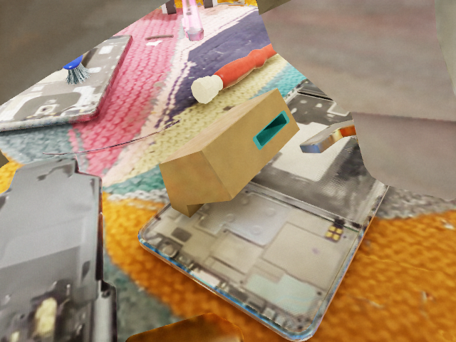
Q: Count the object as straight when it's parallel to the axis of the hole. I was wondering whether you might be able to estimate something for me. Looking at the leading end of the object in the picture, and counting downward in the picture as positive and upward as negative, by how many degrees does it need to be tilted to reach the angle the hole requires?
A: +3°

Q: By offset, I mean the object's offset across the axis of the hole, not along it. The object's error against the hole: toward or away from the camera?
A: Toward

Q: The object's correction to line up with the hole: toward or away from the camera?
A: Away

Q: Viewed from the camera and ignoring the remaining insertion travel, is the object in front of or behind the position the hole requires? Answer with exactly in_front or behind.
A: in_front

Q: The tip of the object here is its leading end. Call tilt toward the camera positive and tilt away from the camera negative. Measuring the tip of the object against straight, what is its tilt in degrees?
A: -12°

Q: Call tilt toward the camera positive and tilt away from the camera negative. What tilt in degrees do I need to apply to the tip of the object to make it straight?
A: +12°

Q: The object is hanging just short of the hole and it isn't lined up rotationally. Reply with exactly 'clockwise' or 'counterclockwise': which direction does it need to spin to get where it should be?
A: counterclockwise

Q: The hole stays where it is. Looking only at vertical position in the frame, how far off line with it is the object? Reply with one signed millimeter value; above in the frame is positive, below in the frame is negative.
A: -8 mm

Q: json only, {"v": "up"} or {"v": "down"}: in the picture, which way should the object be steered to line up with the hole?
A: {"v": "up"}
